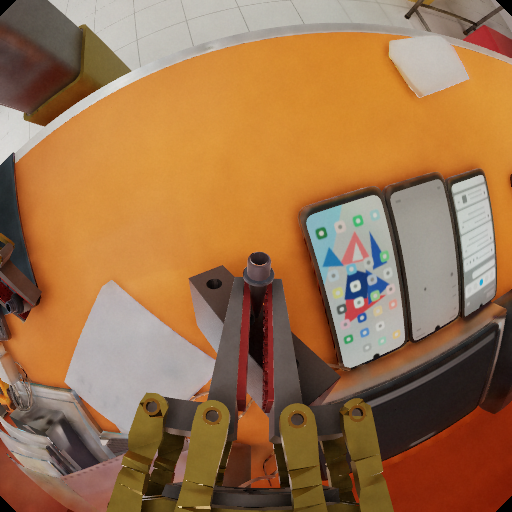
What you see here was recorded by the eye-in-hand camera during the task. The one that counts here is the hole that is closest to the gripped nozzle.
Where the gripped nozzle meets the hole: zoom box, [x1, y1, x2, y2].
[200, 250, 300, 350]
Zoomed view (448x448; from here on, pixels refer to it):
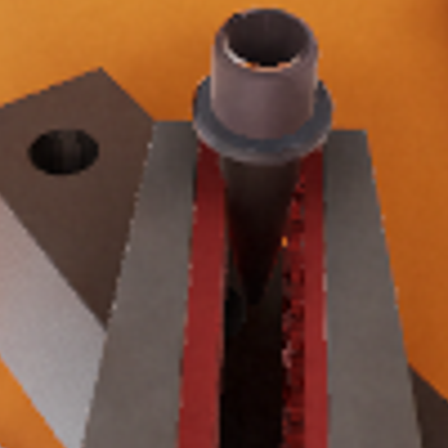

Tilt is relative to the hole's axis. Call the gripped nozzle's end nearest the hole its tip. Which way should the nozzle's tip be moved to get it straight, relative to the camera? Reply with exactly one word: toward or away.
toward

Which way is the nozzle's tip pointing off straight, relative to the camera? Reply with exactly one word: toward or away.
away
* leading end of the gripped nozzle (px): (253, 297)
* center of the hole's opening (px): (206, 311)
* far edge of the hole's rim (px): (208, 280)
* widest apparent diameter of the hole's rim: 83 px
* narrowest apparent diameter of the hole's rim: 63 px
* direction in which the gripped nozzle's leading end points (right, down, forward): [-0.03, 0.74, 0.67]
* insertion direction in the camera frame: [-0.04, 0.82, 0.57]
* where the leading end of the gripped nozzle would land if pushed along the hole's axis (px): (252, 310)
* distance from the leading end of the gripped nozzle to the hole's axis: 5.6 mm
